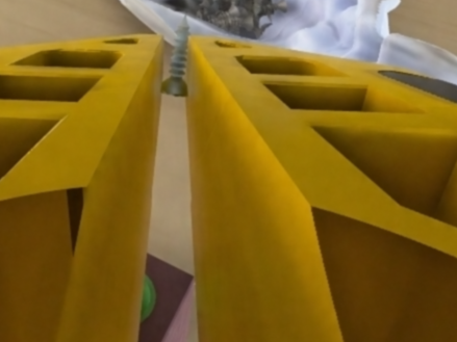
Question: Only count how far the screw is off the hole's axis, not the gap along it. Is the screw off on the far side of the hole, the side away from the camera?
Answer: Yes
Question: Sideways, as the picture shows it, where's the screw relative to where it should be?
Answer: Too far right
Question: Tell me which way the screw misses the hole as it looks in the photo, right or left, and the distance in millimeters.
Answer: Right, 5 millimeters
